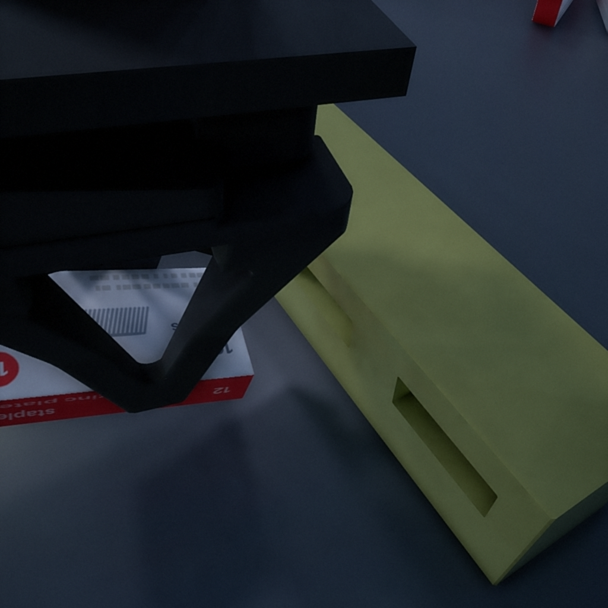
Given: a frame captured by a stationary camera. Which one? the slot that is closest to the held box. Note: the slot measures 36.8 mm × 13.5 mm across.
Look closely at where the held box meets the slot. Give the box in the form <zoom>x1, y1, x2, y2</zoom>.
<zoom>50, 100, 380, 430</zoom>
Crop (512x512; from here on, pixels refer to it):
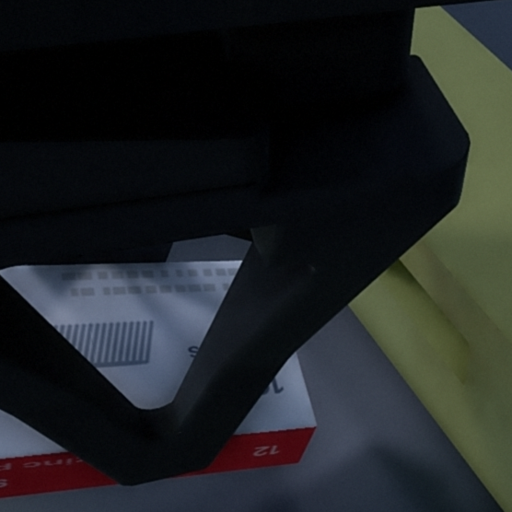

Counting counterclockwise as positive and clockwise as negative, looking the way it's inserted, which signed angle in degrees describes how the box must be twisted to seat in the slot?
7°

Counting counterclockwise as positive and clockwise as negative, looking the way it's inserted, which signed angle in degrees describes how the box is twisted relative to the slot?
-7°

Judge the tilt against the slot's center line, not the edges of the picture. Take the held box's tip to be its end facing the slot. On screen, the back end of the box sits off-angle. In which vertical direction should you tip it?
Down

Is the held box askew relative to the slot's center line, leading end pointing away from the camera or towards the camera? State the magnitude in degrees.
away, 8°

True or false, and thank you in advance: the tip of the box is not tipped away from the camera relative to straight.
False

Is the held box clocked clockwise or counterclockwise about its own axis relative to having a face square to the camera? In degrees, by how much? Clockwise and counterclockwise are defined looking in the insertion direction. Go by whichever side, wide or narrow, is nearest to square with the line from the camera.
counterclockwise, 33°

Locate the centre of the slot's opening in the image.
x=412, y=298

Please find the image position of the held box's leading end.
x=284, y=358

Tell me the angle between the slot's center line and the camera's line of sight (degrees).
70°

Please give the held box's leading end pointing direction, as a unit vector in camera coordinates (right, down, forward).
[0.91, -0.05, 0.42]

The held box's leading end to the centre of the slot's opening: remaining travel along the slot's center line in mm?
27.2 mm

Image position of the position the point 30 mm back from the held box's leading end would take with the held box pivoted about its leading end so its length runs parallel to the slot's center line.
x=128, y=433

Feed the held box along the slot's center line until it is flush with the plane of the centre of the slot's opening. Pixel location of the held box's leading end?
x=412, y=297
